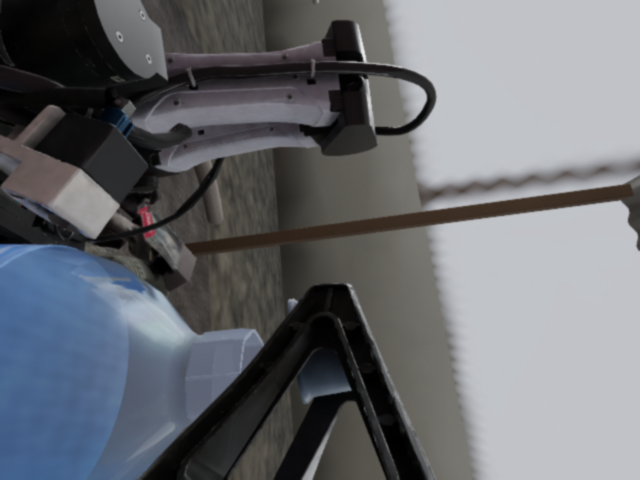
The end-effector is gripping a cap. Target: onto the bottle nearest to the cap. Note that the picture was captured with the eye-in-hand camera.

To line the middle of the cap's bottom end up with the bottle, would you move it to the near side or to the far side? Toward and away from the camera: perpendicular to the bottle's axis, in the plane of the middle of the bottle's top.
near side
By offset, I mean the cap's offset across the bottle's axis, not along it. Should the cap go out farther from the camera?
No
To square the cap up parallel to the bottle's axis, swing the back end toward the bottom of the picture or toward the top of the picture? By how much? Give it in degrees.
down, 4 deg
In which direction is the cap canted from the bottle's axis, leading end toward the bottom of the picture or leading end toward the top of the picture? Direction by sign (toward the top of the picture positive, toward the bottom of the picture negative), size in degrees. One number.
-4
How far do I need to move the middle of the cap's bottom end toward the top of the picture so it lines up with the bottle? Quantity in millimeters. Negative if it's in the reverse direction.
-6.1
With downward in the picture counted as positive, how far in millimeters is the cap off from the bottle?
-6.1 mm
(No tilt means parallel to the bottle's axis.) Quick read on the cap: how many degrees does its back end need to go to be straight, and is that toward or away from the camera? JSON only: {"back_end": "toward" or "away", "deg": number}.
{"back_end": "toward", "deg": 6}
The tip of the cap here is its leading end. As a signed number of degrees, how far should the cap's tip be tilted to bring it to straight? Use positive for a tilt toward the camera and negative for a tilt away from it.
-6°
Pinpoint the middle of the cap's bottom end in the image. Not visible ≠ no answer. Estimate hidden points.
(296, 350)
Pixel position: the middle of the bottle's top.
(255, 373)
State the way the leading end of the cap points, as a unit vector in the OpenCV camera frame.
[-0.99, 0.16, -0.03]
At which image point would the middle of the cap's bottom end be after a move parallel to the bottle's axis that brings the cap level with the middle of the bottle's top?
(261, 353)
